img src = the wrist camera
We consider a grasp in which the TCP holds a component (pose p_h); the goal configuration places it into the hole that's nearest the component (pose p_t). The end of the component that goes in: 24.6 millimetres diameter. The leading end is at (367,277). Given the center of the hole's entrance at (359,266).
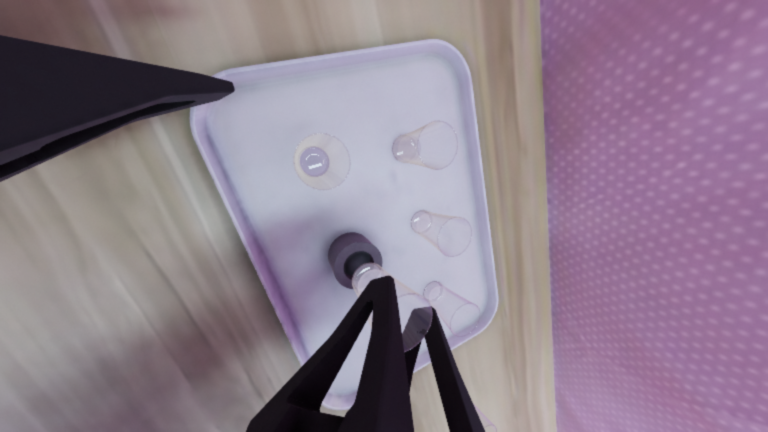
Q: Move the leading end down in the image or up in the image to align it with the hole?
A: Down
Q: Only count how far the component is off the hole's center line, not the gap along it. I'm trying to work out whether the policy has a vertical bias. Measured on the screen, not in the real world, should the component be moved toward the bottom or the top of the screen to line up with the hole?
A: Bottom
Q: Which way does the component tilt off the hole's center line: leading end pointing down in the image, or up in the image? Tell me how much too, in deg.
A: 0°
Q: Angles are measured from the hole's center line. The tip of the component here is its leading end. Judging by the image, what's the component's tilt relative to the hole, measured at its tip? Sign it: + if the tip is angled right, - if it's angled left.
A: -2°
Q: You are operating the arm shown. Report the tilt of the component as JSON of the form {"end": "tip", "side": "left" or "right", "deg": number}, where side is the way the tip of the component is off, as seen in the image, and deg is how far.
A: {"end": "tip", "side": "left", "deg": 2}
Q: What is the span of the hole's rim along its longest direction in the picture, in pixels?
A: 32
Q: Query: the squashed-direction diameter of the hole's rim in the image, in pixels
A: 28
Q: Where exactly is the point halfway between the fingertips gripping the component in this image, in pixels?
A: (403,294)
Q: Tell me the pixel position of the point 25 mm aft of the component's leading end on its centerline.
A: (381,295)
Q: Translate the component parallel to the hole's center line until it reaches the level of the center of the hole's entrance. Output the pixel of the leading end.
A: (357,263)
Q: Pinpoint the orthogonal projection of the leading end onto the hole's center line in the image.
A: (369,281)
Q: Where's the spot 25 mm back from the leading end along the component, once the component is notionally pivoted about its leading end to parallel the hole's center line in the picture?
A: (380,295)
